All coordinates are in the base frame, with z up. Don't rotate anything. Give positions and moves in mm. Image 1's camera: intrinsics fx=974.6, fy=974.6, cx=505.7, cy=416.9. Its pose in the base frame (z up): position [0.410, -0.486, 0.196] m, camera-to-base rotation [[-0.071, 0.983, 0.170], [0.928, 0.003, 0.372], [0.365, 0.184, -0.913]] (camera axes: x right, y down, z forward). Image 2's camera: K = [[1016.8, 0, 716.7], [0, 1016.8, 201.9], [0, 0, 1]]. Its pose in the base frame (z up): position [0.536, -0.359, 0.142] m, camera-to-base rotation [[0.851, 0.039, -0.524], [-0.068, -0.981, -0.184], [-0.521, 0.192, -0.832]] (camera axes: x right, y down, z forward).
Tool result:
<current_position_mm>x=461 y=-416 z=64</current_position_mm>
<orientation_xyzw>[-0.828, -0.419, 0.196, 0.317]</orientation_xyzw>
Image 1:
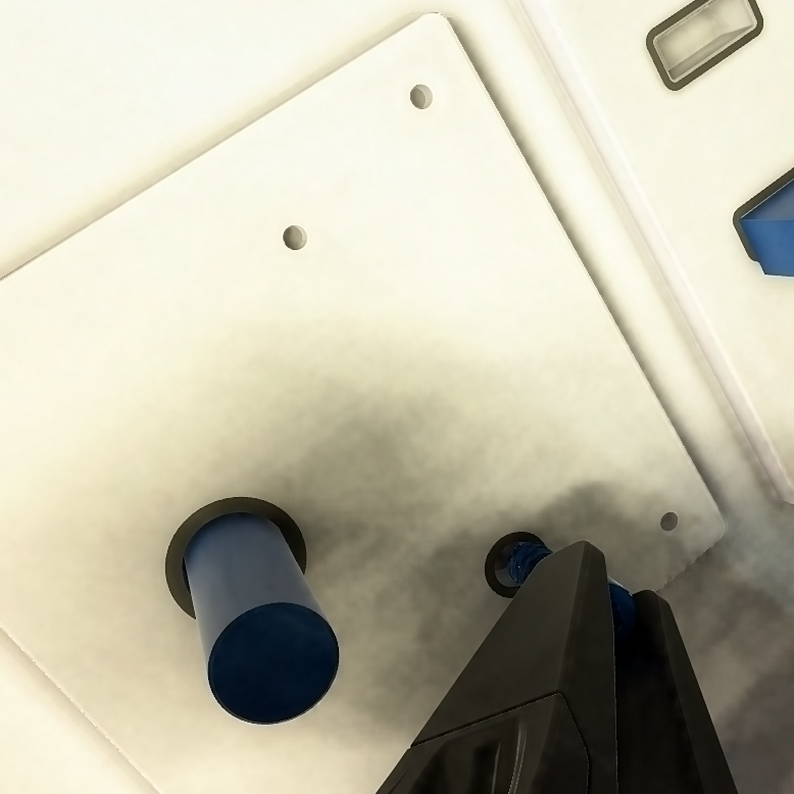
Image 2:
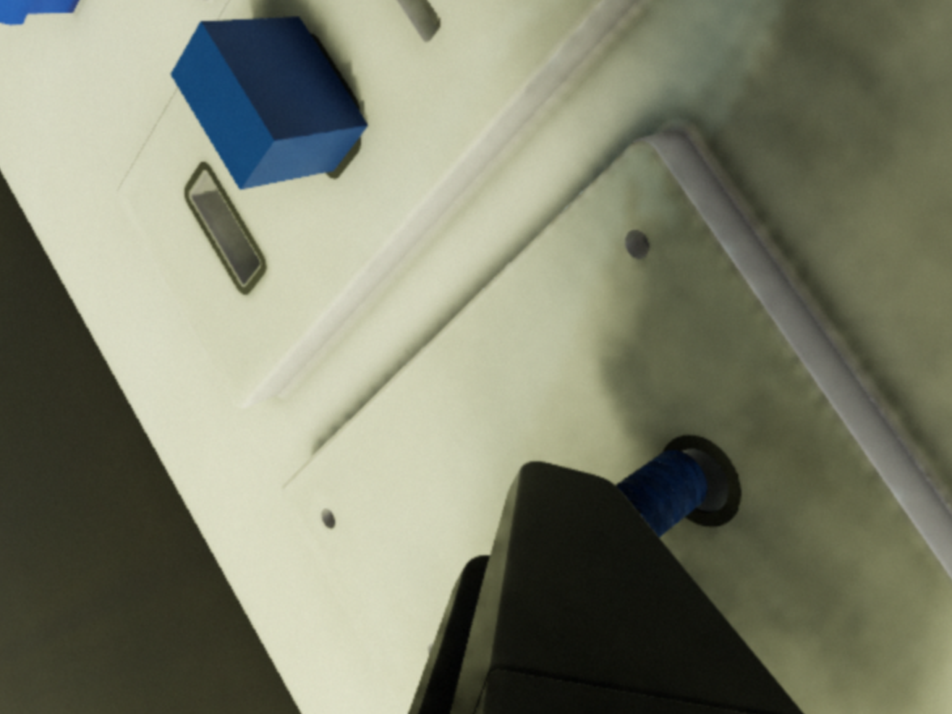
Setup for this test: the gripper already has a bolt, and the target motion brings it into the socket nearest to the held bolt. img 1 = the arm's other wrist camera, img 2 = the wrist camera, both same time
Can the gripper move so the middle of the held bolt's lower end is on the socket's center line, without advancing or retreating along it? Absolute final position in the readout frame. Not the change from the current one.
x=462 y=-417 z=64

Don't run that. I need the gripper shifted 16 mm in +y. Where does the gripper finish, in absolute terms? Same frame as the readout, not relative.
x=461 y=-400 z=64

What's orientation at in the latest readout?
[-0.828, -0.419, 0.196, 0.317]
